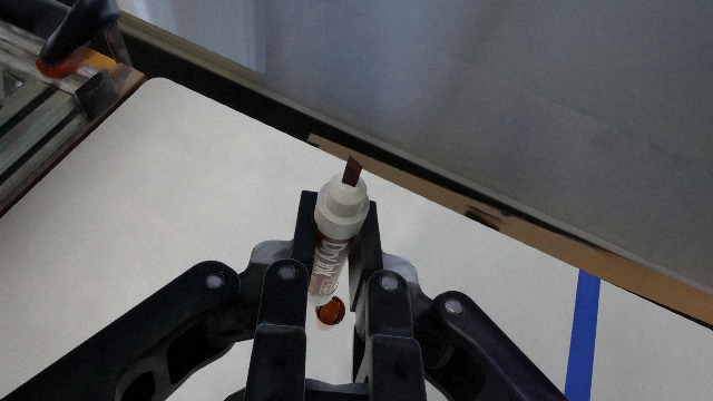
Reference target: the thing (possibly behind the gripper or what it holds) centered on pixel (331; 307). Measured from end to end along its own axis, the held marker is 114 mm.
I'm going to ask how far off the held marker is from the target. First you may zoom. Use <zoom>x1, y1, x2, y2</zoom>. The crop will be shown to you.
<zoom>260, 230, 380, 350</zoom>
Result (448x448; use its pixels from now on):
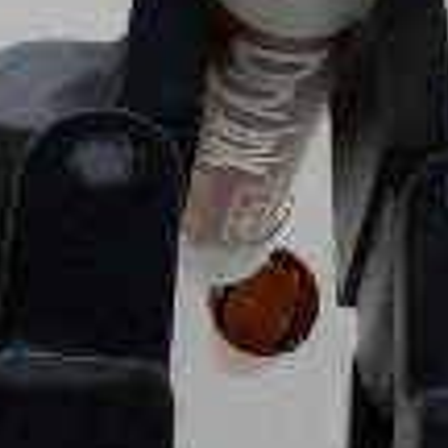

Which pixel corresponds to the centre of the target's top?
(269, 289)

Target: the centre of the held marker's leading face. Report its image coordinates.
(213, 221)

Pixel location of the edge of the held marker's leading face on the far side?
(237, 163)

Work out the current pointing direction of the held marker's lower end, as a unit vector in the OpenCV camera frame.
[-0.18, 0.49, 0.86]

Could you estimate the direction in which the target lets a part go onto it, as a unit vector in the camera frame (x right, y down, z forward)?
[-0.18, 0.50, 0.85]

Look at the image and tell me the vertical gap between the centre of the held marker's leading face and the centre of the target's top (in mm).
32.7 mm

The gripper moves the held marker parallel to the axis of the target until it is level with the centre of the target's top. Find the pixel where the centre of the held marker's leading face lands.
(191, 288)

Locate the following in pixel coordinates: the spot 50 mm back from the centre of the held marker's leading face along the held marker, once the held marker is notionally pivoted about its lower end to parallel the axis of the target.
(259, 77)

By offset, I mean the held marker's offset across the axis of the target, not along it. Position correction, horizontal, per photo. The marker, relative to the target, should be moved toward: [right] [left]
Right

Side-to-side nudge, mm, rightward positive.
11.2 mm

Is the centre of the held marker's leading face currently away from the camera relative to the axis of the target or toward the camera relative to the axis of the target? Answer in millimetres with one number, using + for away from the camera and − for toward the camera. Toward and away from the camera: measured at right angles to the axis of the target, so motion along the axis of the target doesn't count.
-4.3

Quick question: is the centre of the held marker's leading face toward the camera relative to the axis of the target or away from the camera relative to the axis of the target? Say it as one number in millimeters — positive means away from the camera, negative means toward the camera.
-4.3
